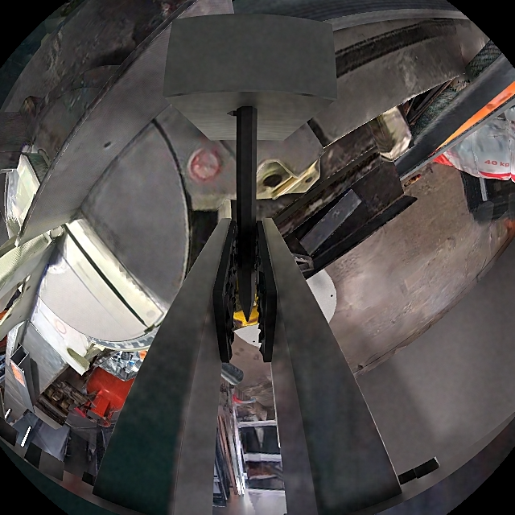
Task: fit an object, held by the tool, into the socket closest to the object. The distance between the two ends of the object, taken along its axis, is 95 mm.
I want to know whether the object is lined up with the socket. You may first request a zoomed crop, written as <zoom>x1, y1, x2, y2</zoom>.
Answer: <zoom>190, 70, 300, 180</zoom>
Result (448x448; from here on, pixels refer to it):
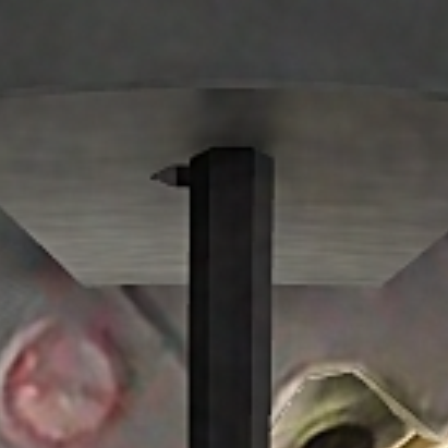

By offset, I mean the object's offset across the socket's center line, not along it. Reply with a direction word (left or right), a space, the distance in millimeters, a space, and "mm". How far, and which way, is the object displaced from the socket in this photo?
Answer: right 3 mm

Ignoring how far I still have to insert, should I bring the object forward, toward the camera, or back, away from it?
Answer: I should bring it back.

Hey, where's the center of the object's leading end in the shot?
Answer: (231, 154)

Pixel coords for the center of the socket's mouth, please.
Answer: (197, 176)

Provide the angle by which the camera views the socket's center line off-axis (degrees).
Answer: 74°

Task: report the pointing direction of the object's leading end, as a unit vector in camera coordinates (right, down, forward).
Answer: [0.01, -0.92, -0.39]

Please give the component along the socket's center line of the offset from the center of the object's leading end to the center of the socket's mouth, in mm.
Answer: 0 mm

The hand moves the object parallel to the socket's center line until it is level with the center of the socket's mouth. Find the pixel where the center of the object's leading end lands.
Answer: (231, 152)

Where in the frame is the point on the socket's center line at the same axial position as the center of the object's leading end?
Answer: (197, 179)
